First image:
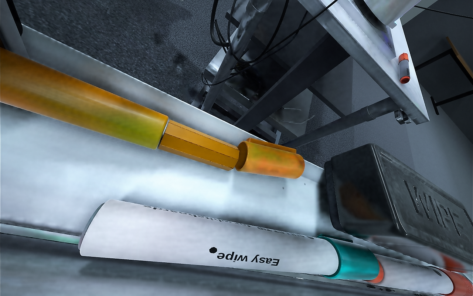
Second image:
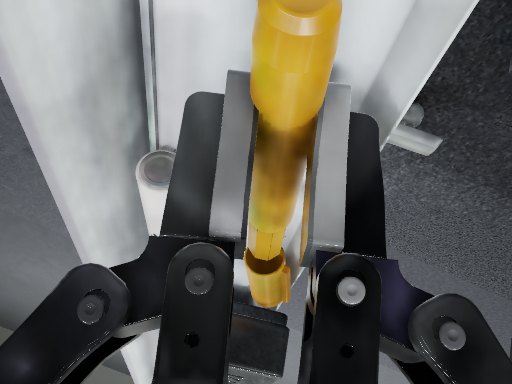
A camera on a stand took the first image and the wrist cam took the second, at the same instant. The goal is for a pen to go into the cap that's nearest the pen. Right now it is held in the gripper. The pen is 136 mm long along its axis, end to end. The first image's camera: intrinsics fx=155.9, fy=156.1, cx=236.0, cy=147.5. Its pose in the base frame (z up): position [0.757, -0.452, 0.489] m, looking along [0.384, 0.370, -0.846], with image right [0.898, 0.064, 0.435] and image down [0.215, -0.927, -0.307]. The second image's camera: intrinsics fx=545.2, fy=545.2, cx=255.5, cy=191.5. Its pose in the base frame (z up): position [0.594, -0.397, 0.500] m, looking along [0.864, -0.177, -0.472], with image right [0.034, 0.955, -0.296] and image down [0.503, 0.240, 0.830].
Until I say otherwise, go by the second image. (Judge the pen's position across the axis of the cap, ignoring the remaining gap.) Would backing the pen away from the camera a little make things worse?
Yes
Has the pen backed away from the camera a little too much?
Yes
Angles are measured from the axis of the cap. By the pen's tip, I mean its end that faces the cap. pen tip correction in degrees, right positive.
4
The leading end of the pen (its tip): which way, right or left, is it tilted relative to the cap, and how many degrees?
Left, 4°
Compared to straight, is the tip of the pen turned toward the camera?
No
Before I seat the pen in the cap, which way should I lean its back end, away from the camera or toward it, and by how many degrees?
Away from the camera, by 8 degrees.
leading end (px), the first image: (232, 158)
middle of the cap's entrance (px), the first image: (240, 155)
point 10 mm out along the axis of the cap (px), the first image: (222, 152)
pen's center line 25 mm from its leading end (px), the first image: (187, 142)
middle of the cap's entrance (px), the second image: (264, 256)
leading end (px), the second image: (265, 243)
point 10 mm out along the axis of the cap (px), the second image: (263, 245)
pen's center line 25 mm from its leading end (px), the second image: (268, 222)
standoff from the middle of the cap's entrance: 3 mm
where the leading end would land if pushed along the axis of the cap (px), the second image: (265, 246)
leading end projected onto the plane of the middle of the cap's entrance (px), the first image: (236, 159)
